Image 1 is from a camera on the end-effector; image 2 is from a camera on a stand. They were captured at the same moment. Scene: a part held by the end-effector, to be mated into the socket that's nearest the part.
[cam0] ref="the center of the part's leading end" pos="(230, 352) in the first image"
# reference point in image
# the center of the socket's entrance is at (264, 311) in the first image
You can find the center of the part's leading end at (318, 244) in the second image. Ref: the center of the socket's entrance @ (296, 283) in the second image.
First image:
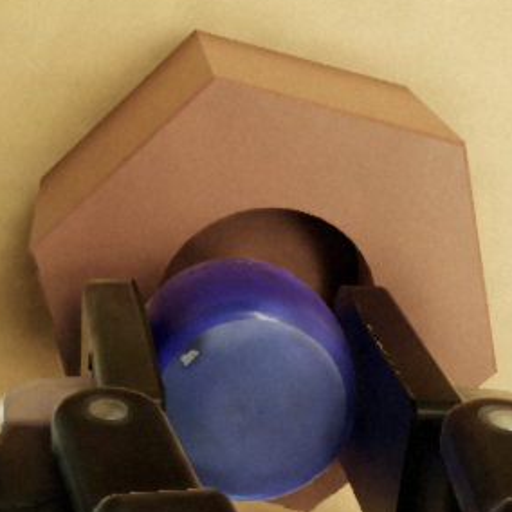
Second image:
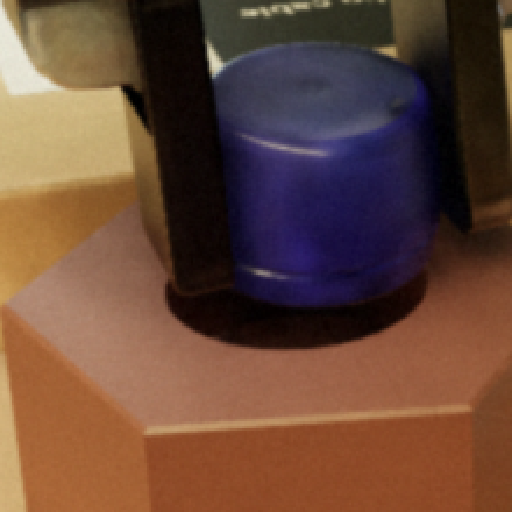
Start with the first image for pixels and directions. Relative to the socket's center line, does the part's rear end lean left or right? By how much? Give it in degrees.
Right, 2 degrees

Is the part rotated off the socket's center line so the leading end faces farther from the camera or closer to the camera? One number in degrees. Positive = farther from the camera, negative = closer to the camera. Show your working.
If it were straight, the part would be seen about 26° from end-on
It's seen about 21° from end-on
Its rear end leans 26 - 21 = 5° closer to the camera, so its leading end points farther from the camera
Final answer: 5

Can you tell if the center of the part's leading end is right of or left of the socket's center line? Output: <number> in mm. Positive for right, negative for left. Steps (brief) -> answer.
Leading end at (230, 352), socket at (264, 311)
Gap along the axis ≈ 1.7 mm
Pushed straight in, it lands at (229, 347)
Its miss has a component of 42.7 px left
Scale that way ≈ 6.94 px/mm
Offset = 42.7 / 6.94 = 6.2 mm
Final answer: -6.2

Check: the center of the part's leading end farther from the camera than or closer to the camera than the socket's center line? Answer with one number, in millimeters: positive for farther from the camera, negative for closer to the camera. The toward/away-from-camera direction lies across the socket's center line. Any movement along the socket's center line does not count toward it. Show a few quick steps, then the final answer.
The first image: leading end at (230, 352), socket at (264, 311)
The second image: leading end at (318, 244), socket at (296, 283)
Let g be the gap along the axis, d the offset away from the first image's camera, and s the offset to the right in the first image
s ≈ -6.2 mm
In the first image it looks 4.3 mm out along the axis: 0.41 g + 0.91 d + 0.04 s = 4.3
In the second image it looks 4.8 mm out along the axis: 0.88 g + 0.4 d - 0.26 s = 4.8
Solving: g = 1.7 mm, d = 4.2 mm
Final answer: 4.2
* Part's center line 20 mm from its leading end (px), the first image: (247, 404)
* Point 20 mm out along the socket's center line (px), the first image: (283, 371)
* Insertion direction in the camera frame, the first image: [0.09, -0.40, 0.91]
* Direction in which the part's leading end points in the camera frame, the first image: [0.08, -0.31, 0.95]
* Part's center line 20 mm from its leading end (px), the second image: (313, 102)
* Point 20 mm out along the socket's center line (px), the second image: (288, 133)
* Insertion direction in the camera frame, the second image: [0.01, 0.88, 0.48]
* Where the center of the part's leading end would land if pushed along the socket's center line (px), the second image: (318, 256)

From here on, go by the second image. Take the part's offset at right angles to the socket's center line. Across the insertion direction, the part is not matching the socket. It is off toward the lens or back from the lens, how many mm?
Back from the lens, 6.9 mm.
